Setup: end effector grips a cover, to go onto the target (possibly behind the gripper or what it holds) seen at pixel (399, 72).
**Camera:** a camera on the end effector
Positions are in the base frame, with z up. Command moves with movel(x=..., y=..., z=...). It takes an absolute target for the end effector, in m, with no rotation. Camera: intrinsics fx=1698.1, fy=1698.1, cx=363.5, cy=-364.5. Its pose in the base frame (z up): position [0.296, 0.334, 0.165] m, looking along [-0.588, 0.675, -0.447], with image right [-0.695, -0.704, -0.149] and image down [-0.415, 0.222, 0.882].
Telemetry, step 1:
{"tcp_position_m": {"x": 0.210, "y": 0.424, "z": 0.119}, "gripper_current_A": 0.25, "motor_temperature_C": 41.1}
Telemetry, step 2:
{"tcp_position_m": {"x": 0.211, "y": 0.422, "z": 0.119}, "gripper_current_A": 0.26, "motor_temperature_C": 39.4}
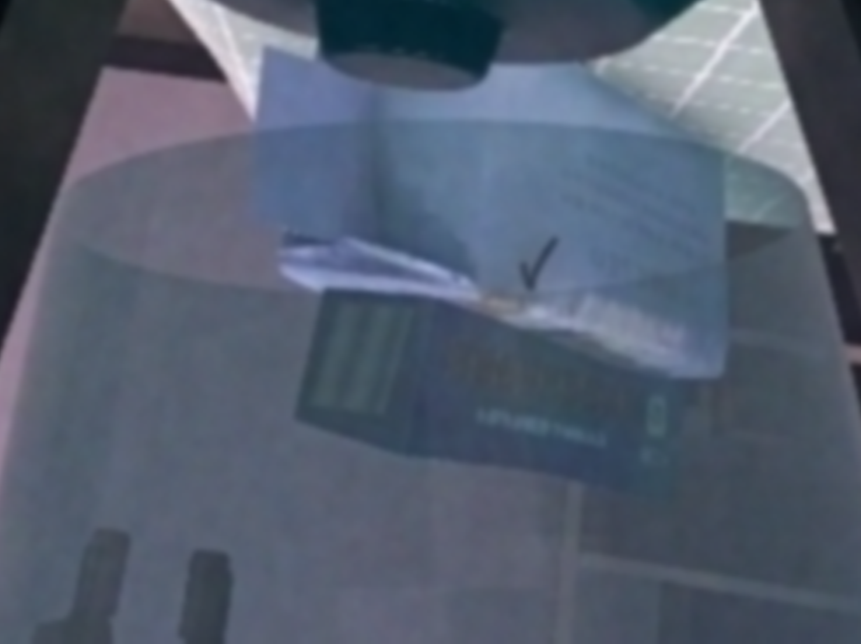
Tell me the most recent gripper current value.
0.26 A
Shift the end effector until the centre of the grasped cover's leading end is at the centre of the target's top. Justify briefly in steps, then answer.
Now at {"x": 0.211, "y": 0.422, "z": 0.119}
Move by {"x": 0.009, "y": -0.004, "z": -0.007}
x: 0.211 + 0.009 = 0.220
y: 0.422 - 0.004 = 0.418
z: 0.119 - 0.007 = 0.112
So: movel(x=0.220, y=0.418, z=0.112)
